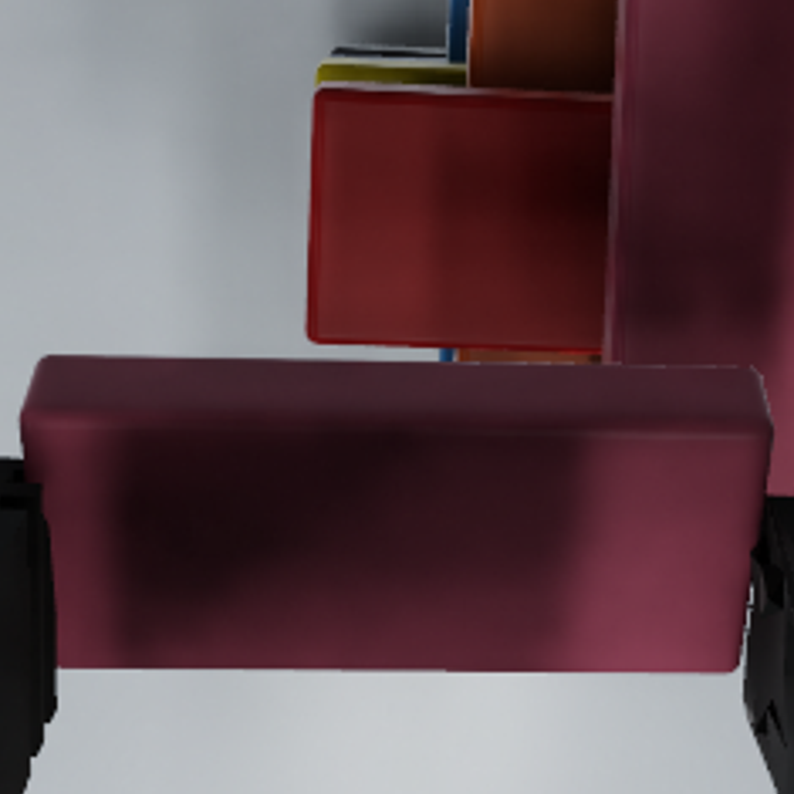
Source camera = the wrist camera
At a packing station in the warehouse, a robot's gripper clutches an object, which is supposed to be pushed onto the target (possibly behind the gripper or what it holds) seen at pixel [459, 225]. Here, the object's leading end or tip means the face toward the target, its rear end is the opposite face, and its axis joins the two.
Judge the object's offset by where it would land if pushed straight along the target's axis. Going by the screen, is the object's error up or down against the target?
The error is down on the screen.

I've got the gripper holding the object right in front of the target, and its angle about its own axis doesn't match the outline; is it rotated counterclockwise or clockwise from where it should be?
It's rotated 2° counterclockwise from where it should be.

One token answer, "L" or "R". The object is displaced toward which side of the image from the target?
L

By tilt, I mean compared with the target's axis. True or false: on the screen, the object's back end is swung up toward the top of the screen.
False
